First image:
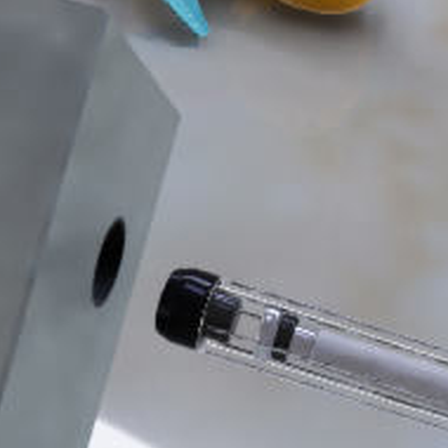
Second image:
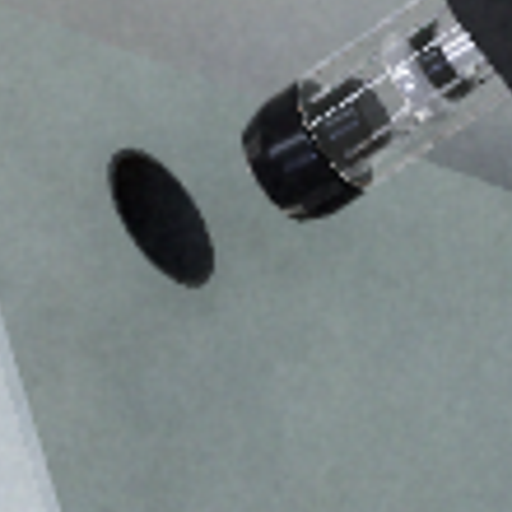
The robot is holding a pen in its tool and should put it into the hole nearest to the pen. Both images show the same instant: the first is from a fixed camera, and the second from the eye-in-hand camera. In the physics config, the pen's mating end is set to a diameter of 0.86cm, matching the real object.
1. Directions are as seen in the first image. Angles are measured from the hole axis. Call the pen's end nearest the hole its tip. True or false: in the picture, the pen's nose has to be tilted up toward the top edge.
False
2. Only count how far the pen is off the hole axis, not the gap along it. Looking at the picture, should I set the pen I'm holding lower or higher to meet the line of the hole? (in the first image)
higher
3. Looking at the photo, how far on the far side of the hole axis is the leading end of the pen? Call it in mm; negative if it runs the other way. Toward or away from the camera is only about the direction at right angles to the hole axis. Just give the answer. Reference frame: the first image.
-1.1
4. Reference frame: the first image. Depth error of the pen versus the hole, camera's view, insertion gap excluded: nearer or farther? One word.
nearer
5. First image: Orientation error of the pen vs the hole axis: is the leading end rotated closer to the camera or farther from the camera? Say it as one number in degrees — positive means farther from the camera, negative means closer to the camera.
1
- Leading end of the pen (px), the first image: (165, 300)
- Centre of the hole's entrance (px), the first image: (109, 262)
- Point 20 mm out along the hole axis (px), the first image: (283, 311)
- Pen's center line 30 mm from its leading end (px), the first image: (428, 384)
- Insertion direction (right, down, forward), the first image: [-0.96, -0.27, 0.02]
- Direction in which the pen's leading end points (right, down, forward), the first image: [-0.95, -0.31, 0.04]
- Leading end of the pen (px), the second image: (274, 174)
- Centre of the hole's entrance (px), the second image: (162, 216)
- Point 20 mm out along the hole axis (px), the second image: (401, 43)
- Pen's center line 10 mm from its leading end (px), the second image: (397, 91)
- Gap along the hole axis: 7.3 mm
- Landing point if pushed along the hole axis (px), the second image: (188, 236)
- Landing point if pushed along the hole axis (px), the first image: (101, 281)
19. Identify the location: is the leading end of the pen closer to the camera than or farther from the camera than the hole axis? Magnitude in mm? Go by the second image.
Farther, 1.5 mm
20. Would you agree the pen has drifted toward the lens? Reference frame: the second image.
No
